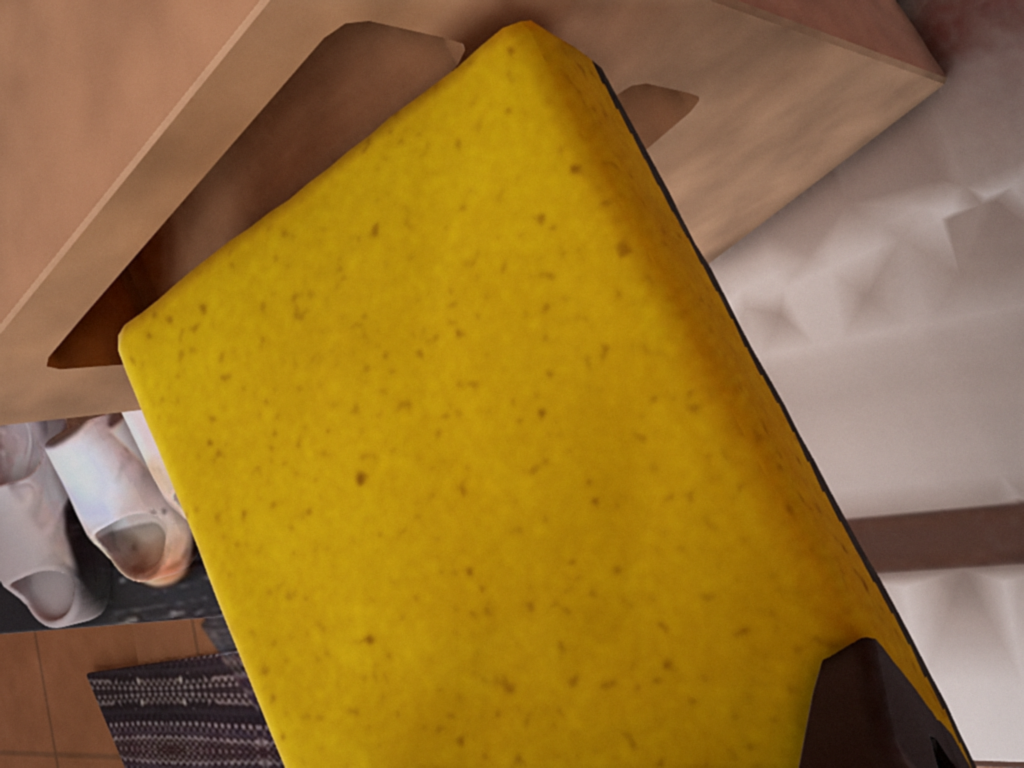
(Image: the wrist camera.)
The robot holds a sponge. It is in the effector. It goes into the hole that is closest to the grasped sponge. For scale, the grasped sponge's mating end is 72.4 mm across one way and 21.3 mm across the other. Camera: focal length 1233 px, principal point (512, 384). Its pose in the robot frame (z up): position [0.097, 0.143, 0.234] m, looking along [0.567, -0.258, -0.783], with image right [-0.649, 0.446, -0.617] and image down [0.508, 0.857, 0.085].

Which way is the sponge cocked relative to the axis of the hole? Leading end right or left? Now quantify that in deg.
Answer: 1° right

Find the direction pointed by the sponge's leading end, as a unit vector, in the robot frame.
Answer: [-0.03, -1.00, 0.00]

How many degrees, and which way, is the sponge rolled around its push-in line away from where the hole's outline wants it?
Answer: 11° clockwise.

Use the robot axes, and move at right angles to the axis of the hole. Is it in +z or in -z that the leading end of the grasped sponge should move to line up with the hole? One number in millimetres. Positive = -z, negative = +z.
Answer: -7.0

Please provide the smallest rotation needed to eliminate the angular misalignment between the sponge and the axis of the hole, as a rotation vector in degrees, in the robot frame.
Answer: [0, 0, 2]

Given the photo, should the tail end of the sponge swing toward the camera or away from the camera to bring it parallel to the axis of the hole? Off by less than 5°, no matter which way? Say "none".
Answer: none

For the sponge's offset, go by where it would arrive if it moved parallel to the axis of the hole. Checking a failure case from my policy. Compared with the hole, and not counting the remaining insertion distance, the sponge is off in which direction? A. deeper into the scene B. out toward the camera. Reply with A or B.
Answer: B

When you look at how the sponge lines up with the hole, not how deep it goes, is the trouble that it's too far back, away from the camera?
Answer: No

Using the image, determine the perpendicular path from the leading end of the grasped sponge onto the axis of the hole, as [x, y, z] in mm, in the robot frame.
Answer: [11.0, 0.0, 7.0]

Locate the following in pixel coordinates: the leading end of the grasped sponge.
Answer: (338, 193)

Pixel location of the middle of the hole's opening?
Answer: (240, 219)

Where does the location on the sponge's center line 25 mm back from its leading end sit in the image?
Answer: (417, 360)

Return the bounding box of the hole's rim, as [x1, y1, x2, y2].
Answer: [35, 15, 477, 371]

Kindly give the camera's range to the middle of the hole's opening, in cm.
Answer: 16.6 cm

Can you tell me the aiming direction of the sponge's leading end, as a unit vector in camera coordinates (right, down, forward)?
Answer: [-0.43, -0.87, 0.24]

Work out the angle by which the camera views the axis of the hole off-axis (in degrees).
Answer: 63

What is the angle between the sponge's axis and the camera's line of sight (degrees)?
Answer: 65

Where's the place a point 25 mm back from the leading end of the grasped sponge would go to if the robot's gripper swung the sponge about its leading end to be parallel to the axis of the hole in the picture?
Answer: (421, 357)

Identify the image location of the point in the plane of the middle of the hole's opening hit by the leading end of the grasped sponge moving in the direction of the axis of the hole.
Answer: (327, 171)
